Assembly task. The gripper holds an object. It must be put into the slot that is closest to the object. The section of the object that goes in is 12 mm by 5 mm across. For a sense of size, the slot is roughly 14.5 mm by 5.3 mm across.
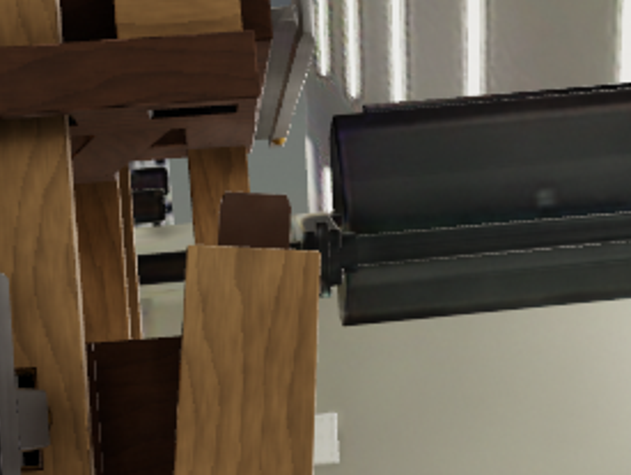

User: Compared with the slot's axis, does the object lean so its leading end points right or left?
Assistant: Right
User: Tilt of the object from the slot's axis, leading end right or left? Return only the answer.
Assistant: Right
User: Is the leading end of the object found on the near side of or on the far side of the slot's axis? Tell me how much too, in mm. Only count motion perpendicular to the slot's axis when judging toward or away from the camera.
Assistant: 9.5 mm to the near side
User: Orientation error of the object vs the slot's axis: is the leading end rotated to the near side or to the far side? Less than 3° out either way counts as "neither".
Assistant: Far side
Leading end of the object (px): (255, 195)
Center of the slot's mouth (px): (193, 111)
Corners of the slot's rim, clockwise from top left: (151, 110), (234, 105), (233, 112), (153, 118)
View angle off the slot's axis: 76°
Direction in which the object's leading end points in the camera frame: [0.04, -0.98, 0.19]
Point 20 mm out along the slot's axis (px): (202, 222)
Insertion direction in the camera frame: [-0.08, -1.00, 0.05]
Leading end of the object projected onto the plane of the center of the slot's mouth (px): (247, 94)
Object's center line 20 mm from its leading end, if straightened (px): (265, 312)
